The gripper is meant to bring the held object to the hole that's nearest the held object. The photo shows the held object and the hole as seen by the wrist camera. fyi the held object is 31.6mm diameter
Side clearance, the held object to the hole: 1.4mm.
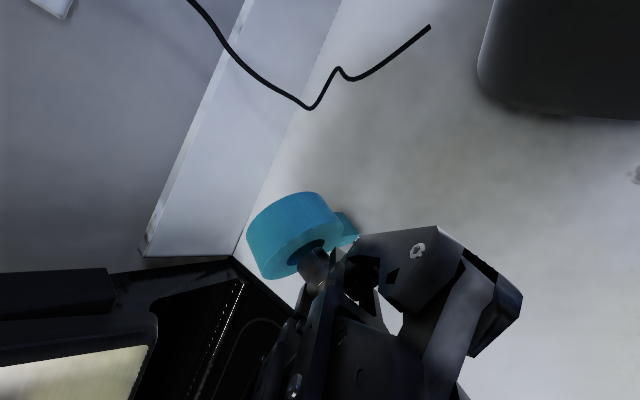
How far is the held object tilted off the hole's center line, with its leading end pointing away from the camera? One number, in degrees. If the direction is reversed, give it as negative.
4
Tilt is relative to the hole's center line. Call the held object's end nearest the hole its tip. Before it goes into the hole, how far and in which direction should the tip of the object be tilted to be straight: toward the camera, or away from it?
4° toward the camera
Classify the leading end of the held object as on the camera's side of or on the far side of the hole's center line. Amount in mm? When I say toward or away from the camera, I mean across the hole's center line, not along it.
Can't tell exactly from this view: probably between 9.0 mm to the camera's side and 2.0 mm to the far side. I'd look again from closer, or from another side.
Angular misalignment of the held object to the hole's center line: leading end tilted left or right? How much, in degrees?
left, 8°
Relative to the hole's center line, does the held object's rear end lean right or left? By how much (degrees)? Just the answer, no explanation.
right, 8°
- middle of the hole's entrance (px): x=306, y=252
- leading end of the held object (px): x=309, y=258
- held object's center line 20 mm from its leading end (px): x=325, y=278
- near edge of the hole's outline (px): x=302, y=246
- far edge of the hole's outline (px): x=309, y=258
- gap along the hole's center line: 5.2 mm
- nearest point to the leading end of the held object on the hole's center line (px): x=309, y=258
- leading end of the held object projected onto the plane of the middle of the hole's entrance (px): x=306, y=252
